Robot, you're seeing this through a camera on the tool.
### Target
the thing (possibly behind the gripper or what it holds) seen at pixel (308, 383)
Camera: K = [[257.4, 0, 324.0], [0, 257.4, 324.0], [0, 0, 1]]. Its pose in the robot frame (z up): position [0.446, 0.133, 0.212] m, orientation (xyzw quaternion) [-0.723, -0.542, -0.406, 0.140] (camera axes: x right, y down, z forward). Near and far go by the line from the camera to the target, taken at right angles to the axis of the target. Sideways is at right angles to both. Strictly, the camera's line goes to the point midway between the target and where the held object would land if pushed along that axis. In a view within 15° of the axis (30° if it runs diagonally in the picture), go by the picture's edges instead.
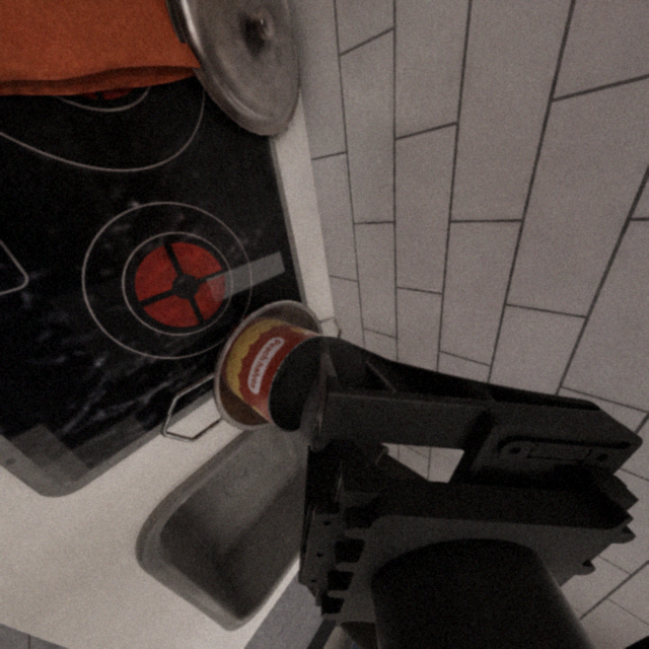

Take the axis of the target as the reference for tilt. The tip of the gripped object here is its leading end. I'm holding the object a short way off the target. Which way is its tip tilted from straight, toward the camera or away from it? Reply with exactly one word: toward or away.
toward

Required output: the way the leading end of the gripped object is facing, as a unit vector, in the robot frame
[-0.18, -0.23, -0.96]

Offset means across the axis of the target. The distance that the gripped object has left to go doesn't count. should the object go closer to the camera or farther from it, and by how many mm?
closer to the camera, 7.1 mm

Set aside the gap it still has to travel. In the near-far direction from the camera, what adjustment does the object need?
Move it nearer the camera.

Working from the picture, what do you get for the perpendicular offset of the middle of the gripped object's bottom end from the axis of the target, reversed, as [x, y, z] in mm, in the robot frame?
[-6.0, -3.9, 0.0]

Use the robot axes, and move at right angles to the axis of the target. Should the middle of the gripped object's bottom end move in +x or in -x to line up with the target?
-x

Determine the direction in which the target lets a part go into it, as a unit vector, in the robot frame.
[0.00, 0.00, -1.00]
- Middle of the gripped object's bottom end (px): (325, 394)
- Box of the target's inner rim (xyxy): [268, 337, 339, 429]
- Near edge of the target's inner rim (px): (278, 366)
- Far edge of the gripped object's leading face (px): (335, 400)
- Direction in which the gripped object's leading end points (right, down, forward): [-0.87, -0.30, 0.38]
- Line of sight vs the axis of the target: 53°
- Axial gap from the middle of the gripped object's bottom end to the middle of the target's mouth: 10.5 mm
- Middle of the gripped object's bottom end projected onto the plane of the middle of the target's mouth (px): (313, 387)
